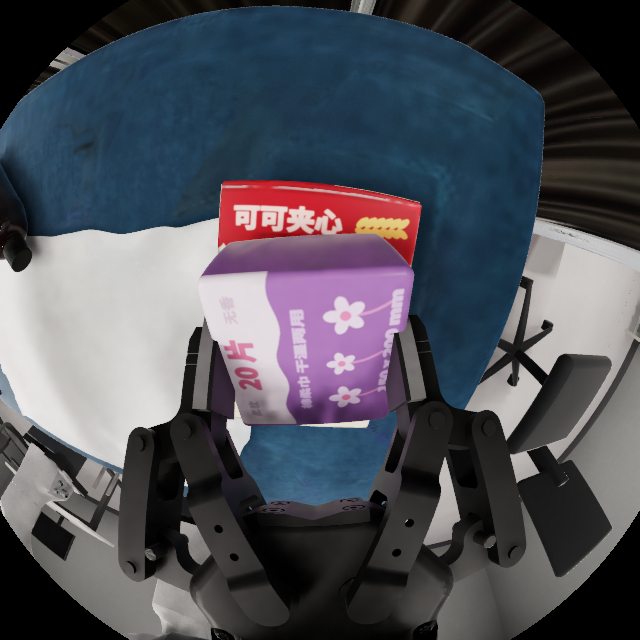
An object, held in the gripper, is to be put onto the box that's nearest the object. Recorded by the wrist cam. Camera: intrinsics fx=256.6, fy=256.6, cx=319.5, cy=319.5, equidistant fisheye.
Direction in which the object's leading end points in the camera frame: [-0.03, -0.54, 0.84]
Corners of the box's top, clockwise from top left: [219, 180], [426, 203], [367, 429], [229, 418]
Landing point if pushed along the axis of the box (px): [306, 305]
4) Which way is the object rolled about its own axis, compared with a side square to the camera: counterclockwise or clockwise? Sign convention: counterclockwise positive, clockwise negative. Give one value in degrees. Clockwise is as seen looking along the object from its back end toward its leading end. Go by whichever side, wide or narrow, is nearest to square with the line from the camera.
5
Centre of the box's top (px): [307, 332]
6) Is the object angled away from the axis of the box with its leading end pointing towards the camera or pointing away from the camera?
Towards
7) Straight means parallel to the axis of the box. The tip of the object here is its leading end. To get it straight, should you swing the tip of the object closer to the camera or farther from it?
farther
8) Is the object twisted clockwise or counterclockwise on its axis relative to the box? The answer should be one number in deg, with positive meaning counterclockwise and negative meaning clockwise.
9
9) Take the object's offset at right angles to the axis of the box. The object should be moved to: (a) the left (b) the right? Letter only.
b
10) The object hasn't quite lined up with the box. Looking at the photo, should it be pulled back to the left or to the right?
It should be pulled back to the right.
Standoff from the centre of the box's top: 6 mm
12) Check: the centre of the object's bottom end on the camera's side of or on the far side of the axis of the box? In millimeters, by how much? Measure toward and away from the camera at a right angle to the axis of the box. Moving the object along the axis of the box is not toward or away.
16 mm to the camera's side
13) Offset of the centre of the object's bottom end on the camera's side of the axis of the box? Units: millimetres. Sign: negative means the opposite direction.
16
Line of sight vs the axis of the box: 28 degrees
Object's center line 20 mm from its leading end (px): [305, 334]
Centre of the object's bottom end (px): [306, 310]
